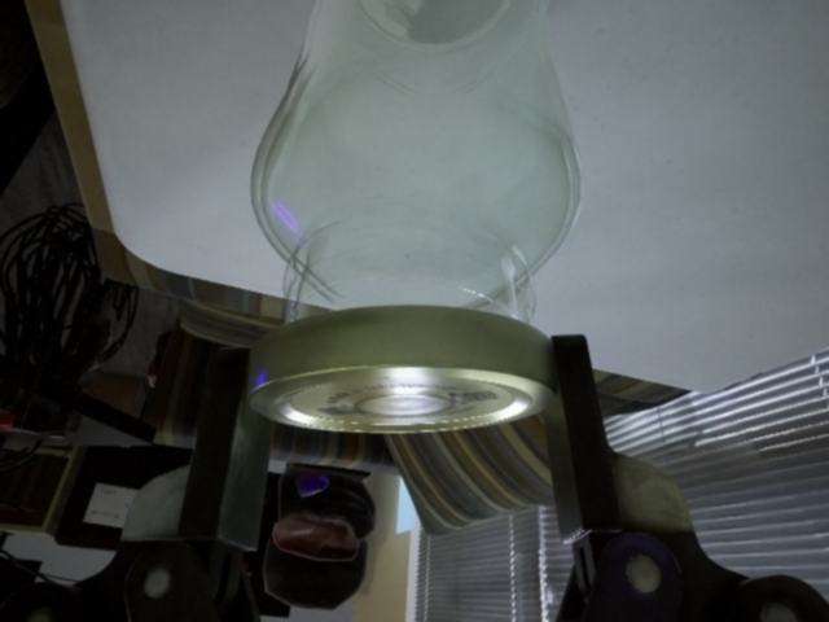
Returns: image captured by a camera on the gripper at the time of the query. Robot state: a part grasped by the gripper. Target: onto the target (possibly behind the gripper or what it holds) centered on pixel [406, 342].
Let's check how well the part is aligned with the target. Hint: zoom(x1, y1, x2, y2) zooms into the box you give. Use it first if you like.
zoom(140, 40, 600, 500)
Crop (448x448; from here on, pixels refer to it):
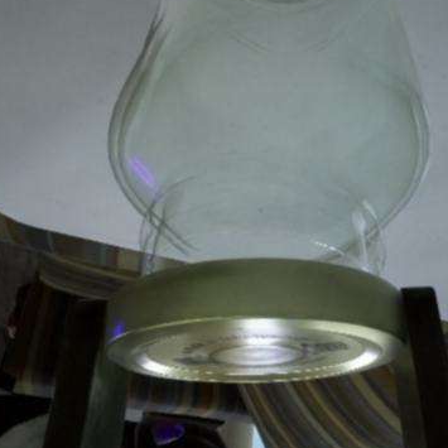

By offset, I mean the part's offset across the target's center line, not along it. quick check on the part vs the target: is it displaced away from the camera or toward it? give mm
toward the camera, 2.6 mm

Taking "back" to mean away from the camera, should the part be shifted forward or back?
back

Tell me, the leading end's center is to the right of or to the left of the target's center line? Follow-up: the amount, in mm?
left, 0.4 mm

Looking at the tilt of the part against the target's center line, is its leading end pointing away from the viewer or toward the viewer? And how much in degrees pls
toward, 7°

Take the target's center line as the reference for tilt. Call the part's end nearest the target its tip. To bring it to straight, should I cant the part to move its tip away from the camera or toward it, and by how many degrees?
Tip away from the camera, 7°

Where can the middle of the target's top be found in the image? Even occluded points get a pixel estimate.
(259, 293)

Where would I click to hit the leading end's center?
(256, 312)

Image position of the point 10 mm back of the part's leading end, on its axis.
(256, 355)

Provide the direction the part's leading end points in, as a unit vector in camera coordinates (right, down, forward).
[-0.02, -0.92, 0.38]

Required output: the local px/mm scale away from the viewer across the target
1.9

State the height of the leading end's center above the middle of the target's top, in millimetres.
6.2 mm

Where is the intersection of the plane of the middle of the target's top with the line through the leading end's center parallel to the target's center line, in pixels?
(258, 288)

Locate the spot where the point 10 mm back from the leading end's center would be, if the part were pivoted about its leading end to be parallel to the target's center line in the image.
(253, 354)
